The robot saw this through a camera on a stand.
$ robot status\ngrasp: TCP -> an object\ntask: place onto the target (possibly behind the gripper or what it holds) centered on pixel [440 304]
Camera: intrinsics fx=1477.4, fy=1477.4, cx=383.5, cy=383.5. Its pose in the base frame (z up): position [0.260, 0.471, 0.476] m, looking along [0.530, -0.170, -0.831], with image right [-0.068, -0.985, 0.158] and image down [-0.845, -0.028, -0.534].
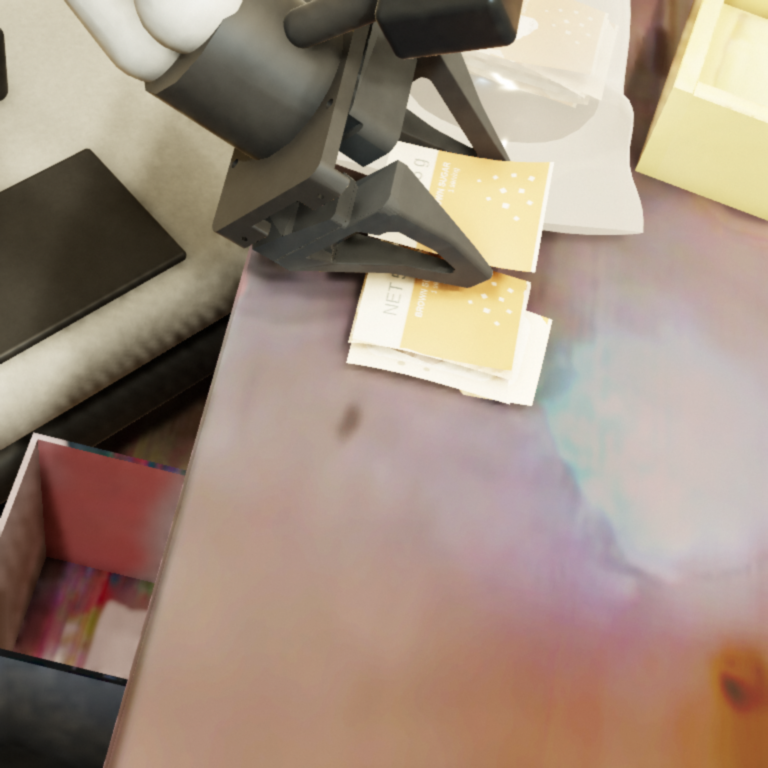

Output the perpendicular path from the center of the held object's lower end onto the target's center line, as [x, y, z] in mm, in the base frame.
[-28.0, 6.2, 0.0]
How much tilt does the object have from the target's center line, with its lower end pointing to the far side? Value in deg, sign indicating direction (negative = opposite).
5
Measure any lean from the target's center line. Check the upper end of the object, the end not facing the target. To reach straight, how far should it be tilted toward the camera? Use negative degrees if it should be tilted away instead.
-5°
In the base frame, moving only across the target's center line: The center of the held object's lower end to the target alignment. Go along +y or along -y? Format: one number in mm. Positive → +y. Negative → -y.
6
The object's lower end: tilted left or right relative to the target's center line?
right
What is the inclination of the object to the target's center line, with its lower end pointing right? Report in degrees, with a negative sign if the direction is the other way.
3
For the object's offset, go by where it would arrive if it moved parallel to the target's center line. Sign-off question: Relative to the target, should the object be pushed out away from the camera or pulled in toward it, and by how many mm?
In toward the camera, 28 mm
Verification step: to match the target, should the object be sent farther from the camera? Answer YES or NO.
NO
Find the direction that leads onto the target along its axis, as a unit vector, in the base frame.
[0.00, 0.00, -1.00]
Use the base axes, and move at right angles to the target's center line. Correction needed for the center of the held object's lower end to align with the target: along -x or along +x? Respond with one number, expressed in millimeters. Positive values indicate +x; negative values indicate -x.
-28
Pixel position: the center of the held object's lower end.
(459, 214)
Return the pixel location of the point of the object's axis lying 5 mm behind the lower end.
(461, 206)
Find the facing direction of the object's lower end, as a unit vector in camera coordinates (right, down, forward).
[-0.08, 0.48, 0.87]
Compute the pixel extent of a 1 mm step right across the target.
2.5
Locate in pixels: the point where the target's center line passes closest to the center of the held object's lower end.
(451, 271)
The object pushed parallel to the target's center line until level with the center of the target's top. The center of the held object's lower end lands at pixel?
(449, 248)
